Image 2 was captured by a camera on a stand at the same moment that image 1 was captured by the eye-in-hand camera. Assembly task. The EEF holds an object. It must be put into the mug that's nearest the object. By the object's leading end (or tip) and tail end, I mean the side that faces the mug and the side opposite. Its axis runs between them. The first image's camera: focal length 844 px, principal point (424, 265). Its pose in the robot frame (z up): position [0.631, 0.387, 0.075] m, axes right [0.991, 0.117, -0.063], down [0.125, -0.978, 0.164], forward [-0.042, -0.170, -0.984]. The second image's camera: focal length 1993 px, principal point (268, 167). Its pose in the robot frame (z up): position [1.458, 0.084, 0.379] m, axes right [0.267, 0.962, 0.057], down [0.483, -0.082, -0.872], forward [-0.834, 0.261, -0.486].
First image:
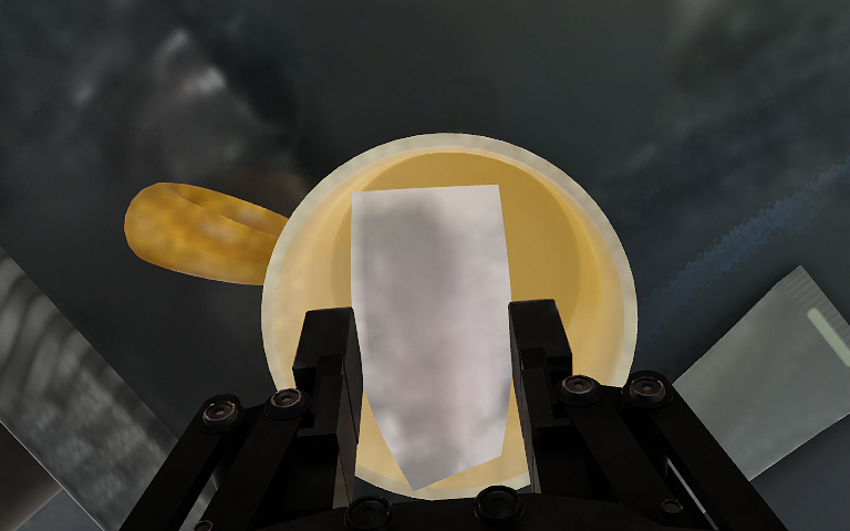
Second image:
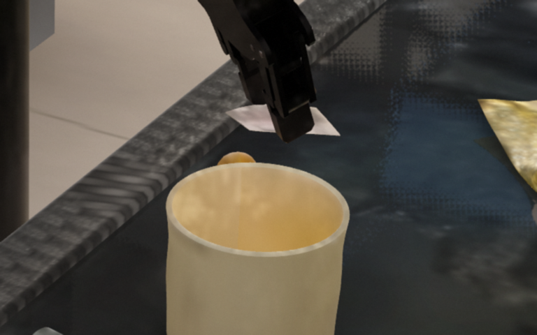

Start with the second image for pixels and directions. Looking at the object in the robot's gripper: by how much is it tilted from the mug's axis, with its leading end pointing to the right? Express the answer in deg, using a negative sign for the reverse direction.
-15

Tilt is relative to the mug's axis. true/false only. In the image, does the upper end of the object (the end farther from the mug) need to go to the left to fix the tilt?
true

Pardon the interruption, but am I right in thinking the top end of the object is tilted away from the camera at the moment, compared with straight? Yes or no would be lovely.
Yes

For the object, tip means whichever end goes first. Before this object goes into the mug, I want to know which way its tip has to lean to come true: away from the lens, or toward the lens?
Away from the lens

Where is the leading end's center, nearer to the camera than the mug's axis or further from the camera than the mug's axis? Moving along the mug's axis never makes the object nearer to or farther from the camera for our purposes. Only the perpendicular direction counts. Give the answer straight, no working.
Further

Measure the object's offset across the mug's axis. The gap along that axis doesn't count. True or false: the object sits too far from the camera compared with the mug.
True

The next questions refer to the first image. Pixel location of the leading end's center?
(433, 357)

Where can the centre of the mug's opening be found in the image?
(446, 324)

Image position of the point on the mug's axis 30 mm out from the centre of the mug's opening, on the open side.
(441, 357)

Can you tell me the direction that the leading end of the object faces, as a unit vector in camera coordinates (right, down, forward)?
[0.02, 0.10, 0.99]

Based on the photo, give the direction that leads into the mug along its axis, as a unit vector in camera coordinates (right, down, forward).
[0.06, -0.16, 0.98]

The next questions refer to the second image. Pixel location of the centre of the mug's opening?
(258, 206)

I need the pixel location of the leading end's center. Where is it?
(271, 122)

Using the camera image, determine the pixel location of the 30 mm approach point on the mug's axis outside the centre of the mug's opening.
(261, 154)

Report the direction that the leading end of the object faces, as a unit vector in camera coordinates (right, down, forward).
[-0.32, 0.86, 0.40]

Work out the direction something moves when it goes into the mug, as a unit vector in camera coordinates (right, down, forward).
[-0.06, 0.87, 0.49]

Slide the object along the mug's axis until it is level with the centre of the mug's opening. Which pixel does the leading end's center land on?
(266, 204)

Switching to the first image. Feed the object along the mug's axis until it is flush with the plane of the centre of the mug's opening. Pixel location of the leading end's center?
(443, 304)
